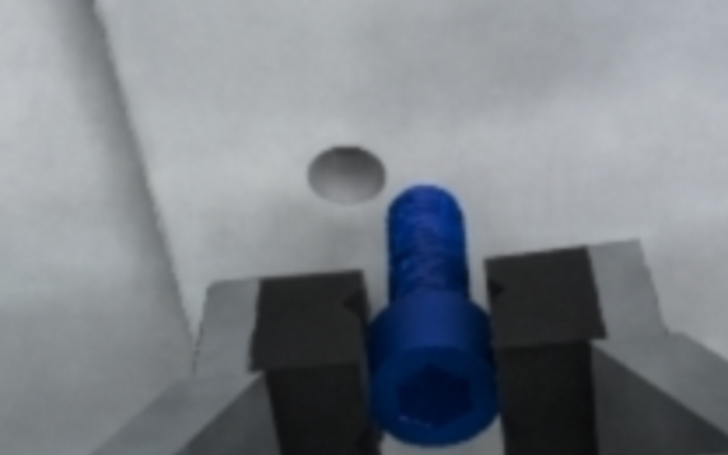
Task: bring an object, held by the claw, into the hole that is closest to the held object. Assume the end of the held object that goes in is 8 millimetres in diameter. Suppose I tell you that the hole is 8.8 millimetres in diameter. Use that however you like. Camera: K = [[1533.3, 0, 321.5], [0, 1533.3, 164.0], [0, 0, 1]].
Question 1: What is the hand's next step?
Tilt the object's rear end 7 degrees further from the camera, pivoting on its leading end. Move the object 8.7 mm to the left and 6.8 mm further from the camera. Then slide it straight in.
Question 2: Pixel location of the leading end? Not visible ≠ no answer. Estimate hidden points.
(425, 216)
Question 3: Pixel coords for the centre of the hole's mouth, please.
(346, 177)
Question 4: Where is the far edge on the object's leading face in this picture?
(424, 248)
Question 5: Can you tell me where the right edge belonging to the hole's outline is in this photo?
(385, 177)
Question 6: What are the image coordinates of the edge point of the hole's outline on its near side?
(345, 147)
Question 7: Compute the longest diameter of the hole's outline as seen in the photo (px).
77 px
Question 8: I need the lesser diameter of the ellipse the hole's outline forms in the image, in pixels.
58 px
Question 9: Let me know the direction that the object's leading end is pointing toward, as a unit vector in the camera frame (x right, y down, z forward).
[0.02, -0.55, 0.83]
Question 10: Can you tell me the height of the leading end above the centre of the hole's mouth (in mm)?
14.2 mm
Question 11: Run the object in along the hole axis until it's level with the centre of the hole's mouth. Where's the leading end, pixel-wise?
(422, 132)
